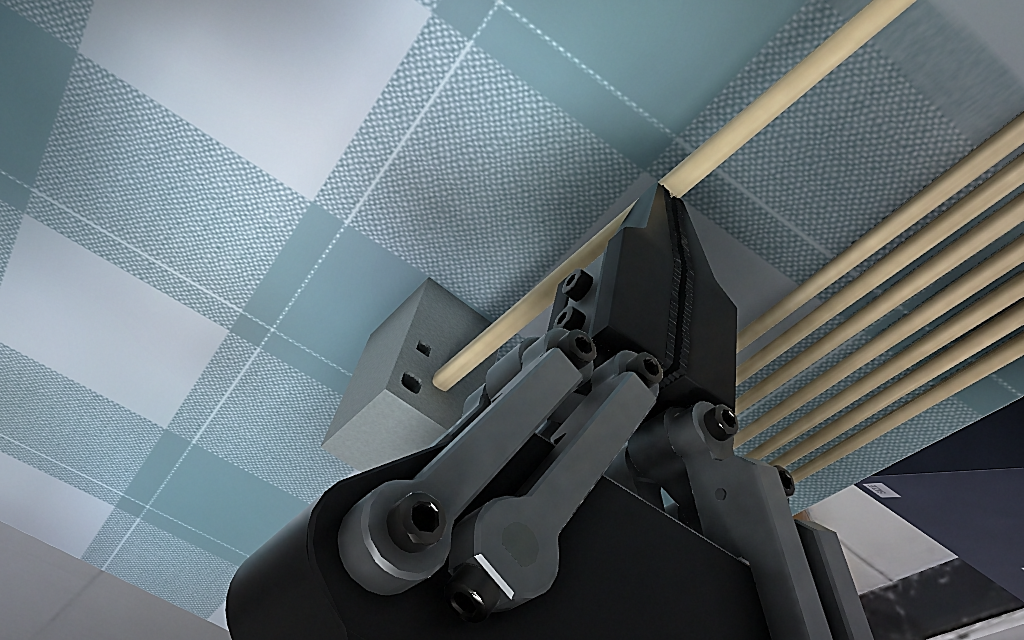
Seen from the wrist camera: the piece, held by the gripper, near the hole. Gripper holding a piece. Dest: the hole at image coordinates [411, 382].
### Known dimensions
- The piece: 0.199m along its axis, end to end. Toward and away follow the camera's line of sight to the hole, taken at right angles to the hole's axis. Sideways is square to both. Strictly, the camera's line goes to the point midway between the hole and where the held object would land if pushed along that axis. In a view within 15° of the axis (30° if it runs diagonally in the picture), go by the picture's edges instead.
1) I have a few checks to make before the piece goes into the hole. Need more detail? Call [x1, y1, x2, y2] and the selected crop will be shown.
[370, 310, 530, 470]
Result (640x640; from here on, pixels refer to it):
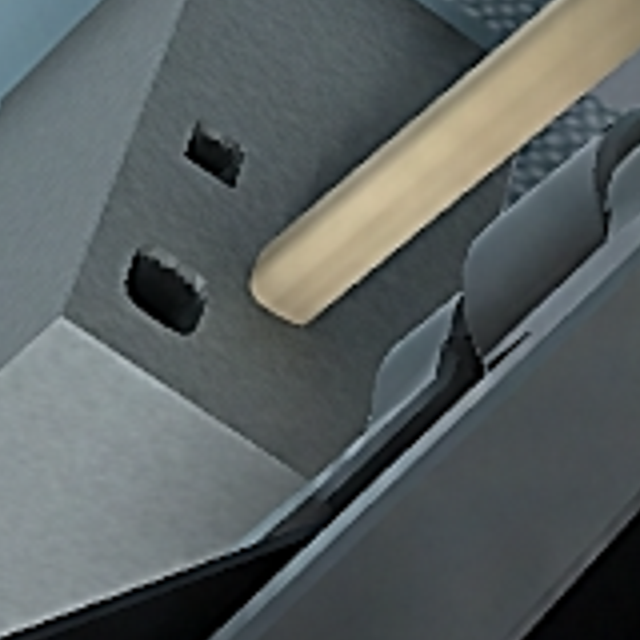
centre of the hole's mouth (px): [166, 288]
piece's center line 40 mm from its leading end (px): [591, 27]
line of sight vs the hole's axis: 47.2 deg
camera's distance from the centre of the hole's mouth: 24.1 cm
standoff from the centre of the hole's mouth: 1 mm
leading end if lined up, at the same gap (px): [177, 279]
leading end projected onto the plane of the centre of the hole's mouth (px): [271, 297]
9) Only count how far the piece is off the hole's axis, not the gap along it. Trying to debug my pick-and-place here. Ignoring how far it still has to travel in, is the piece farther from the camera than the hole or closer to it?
Farther
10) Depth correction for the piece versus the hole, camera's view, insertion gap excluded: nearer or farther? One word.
nearer
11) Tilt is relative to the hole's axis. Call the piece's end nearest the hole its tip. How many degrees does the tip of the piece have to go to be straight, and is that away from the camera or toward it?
6.7°, toward the camera
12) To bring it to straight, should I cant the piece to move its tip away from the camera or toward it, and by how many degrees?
Tip toward the camera, 6.7°
